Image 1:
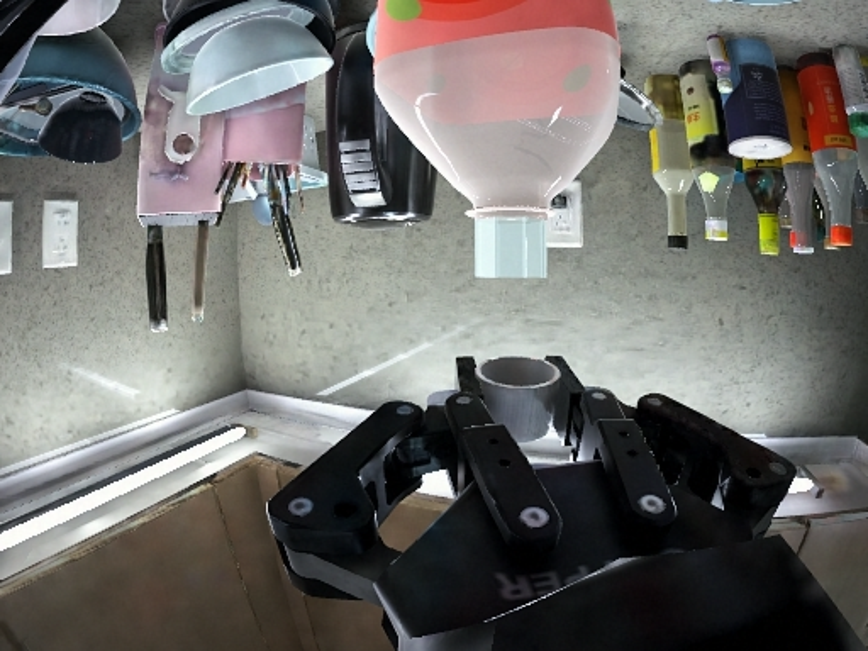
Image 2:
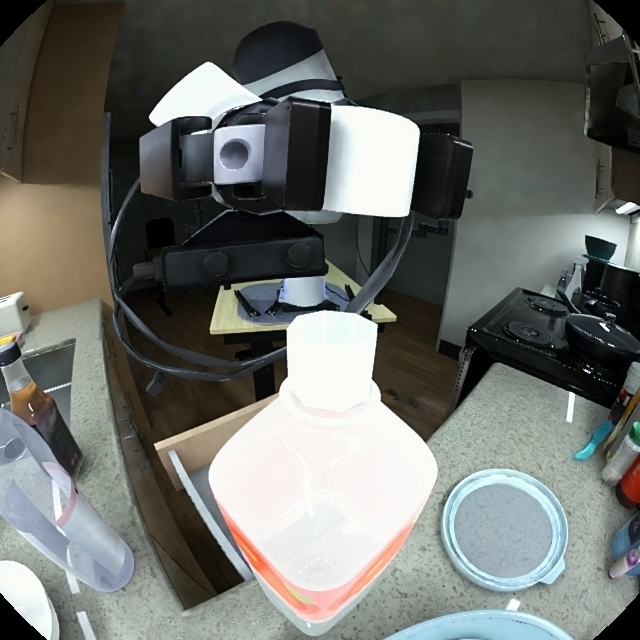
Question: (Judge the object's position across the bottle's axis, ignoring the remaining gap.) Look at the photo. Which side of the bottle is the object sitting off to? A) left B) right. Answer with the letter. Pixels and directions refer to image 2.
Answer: B
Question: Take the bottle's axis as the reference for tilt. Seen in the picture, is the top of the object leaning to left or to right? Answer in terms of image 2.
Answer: right
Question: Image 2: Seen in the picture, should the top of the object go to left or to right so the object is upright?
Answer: left
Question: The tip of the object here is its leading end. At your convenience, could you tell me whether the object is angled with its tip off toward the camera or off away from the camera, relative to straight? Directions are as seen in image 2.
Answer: Away
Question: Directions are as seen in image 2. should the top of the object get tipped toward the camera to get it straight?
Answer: no
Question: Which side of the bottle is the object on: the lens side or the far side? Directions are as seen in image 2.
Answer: the far side
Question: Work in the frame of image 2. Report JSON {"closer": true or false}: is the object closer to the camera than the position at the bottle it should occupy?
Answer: {"closer": false}
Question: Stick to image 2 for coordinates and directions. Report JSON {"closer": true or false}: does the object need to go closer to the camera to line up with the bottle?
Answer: {"closer": true}
